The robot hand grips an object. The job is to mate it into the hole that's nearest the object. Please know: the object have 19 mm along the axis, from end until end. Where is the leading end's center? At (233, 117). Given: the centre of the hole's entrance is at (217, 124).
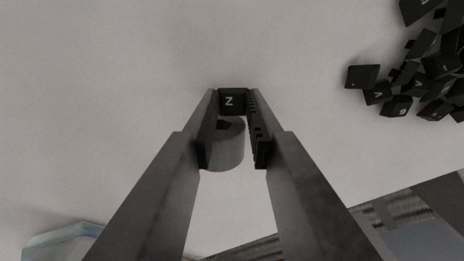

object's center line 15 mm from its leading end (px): (233, 94)
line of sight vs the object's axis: 62 deg
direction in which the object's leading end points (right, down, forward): [0.01, 0.84, 0.54]
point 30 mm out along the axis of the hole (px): (214, 75)
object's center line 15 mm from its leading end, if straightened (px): (233, 94)
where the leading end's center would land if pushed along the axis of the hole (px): (233, 121)

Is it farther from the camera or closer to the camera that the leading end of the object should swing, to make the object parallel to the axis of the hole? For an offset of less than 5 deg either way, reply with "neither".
neither

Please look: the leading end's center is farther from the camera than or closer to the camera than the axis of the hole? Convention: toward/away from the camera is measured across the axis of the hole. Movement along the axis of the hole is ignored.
farther
